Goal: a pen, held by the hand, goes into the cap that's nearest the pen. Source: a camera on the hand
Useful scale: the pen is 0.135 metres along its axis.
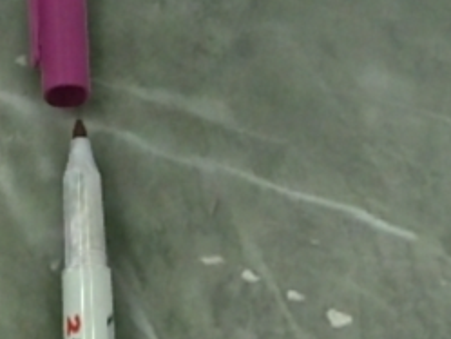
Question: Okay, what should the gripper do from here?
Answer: Tilt the pen's back end 4° further from the camera, pivoting on its leading end. Move the pen 0.0025 m to the left and 0.0045 m further from the camera. Then push it straight in.
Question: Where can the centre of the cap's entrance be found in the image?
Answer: (66, 96)
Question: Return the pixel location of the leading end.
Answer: (79, 119)
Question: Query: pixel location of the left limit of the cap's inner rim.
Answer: (46, 98)
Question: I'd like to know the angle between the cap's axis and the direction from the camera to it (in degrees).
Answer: 60°
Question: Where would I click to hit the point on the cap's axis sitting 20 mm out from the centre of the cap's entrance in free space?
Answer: (71, 179)
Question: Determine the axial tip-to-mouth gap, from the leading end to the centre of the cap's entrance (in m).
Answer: 0.0082 m
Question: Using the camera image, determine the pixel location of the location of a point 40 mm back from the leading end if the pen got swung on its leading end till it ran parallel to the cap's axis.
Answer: (89, 297)
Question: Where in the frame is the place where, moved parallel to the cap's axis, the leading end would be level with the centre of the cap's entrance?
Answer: (76, 85)
